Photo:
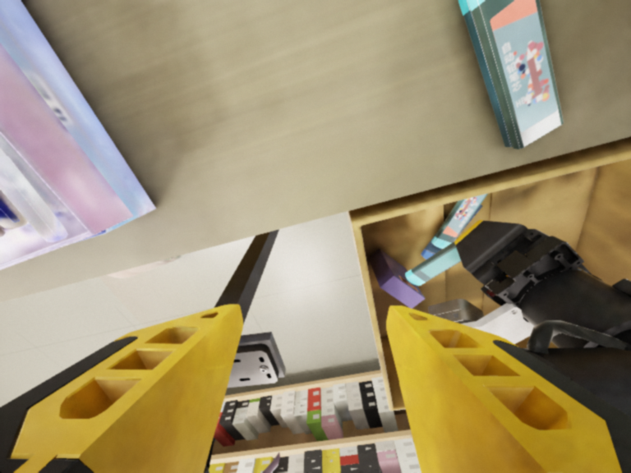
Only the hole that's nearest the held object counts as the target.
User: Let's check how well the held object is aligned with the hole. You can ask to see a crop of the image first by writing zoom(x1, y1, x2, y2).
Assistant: zoom(380, 200, 480, 300)
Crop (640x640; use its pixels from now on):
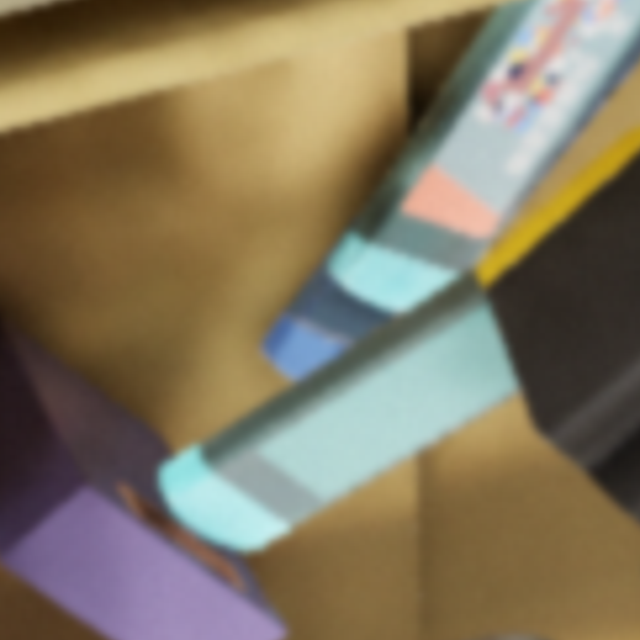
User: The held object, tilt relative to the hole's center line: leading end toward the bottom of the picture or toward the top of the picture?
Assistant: Up
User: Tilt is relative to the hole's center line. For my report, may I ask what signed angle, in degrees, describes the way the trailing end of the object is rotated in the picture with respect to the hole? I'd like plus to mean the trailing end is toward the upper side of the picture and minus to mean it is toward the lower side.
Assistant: -7°
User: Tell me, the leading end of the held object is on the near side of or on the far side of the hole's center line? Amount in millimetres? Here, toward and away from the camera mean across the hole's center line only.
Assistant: Unclear from this view: probably between 17 mm to the near side and 6 mm to the far side. A closer look or another angle would help.
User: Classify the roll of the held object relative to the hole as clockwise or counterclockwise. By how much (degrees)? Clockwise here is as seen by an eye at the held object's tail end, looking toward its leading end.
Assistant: 4 degrees counterclockwise
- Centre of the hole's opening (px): [182, 537]
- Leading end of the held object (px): [190, 520]
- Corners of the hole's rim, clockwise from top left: [127, 489], [221, 558], [238, 585], [142, 515]
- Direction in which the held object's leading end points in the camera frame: [-0.60, 0.61, 0.51]
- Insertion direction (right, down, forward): [-0.61, 0.71, 0.35]
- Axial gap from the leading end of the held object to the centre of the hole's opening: 4 mm
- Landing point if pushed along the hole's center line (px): [178, 530]
